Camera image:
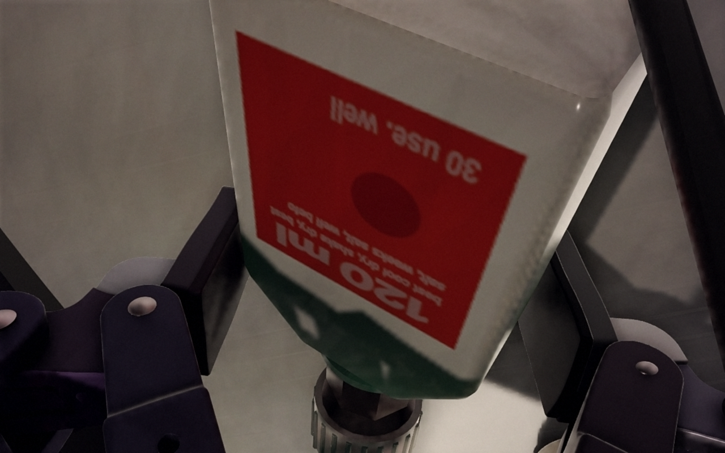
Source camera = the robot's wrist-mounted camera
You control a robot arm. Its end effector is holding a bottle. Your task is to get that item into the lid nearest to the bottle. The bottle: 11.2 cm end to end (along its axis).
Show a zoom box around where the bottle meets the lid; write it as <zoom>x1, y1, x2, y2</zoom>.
<zoom>110, 20, 540, 450</zoom>
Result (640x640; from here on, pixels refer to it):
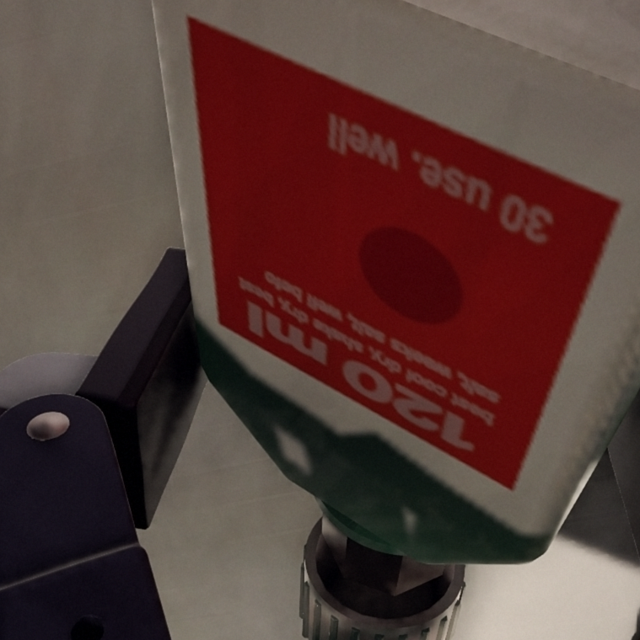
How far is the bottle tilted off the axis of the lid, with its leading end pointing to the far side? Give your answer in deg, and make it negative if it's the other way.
10
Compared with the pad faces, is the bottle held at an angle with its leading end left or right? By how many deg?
0 deg
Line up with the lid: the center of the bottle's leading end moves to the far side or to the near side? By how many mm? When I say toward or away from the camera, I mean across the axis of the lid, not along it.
1.6 mm to the near side
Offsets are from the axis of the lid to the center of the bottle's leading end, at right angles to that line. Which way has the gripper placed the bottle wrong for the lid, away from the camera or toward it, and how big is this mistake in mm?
Away from the camera, 1.6 mm.
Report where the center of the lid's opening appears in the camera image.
(385, 557)
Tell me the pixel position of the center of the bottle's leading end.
(389, 531)
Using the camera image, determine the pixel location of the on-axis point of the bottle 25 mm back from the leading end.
(402, 457)
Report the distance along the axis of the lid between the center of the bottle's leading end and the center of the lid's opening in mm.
5.7 mm
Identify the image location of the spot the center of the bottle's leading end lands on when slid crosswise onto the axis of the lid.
(388, 538)
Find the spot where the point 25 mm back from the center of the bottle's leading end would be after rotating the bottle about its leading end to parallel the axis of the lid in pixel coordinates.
(403, 436)
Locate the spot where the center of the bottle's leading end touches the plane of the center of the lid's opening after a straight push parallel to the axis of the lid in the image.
(386, 550)
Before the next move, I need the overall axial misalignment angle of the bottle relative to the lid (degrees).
10
